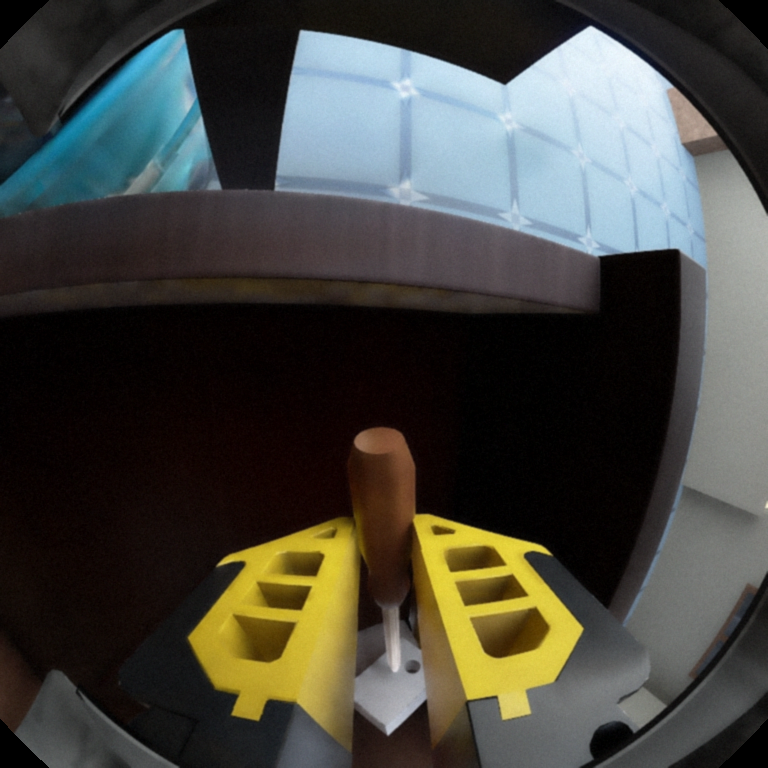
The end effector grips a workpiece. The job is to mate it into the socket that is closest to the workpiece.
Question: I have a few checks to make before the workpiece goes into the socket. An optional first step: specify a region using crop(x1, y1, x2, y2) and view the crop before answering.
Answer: crop(330, 610, 430, 710)
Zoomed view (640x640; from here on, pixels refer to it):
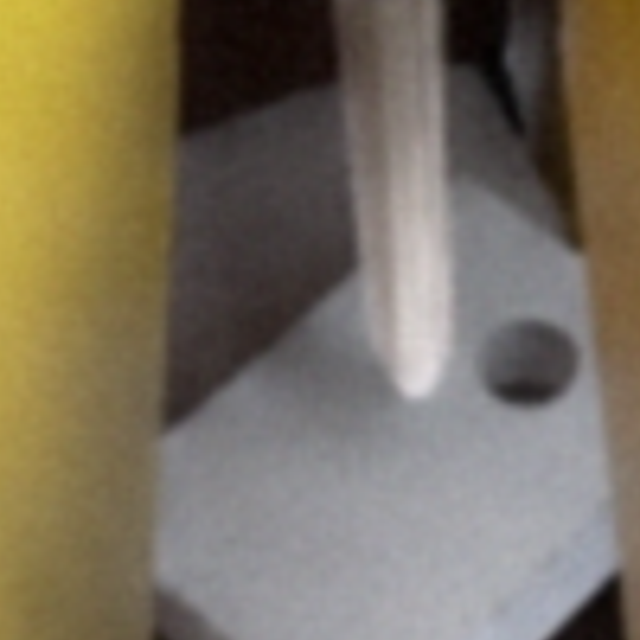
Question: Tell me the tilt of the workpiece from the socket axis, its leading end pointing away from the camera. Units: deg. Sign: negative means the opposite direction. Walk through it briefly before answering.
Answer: If it were straight, the workpiece would be seen about 20° from end-on
It's seen about 21° from end-on
Its tail end leans 21 - 20 = 1° farther from the camera, so its leading end points closer to the camera
So: -1
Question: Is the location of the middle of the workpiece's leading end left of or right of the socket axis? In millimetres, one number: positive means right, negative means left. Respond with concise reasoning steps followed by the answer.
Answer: Leading end at (416, 380), socket at (527, 362)
Gap along the axis ≈ 4.6 mm
Pushed straight in, it lands at (417, 398)
Its miss has a component of 110.5 px left
Scale that way ≈ 13.14 px/mm
Offset = 110.5 / 13.14 = 8.4 mm
So: -8.4
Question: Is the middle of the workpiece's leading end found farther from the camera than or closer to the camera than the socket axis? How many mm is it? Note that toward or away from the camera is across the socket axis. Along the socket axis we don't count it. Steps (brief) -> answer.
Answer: Leading end at (416, 380), socket at (527, 362)
Gap along the axis ≈ 4.6 mm
Pushed straight in, it lands at (417, 398)
Its miss has a component of 32.7 px closer to the camera
Scale that way ≈ 11.05 px/mm
Offset = 32.7 / 11.05 = 3.0 mm
So: closer, 3.0 mm
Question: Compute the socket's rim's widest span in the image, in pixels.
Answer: 105 px
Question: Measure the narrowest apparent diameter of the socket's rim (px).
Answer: 88 px
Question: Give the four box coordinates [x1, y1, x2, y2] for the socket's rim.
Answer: [474, 318, 580, 406]
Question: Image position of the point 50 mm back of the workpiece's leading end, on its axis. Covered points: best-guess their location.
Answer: (396, 99)
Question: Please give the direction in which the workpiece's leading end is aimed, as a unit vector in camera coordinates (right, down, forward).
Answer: [0.05, 0.92, 0.39]
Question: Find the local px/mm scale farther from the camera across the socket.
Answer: 11.0
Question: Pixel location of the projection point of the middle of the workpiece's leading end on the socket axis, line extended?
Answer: (528, 343)
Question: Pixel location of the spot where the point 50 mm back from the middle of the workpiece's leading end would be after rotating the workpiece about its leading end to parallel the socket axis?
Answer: (393, 109)
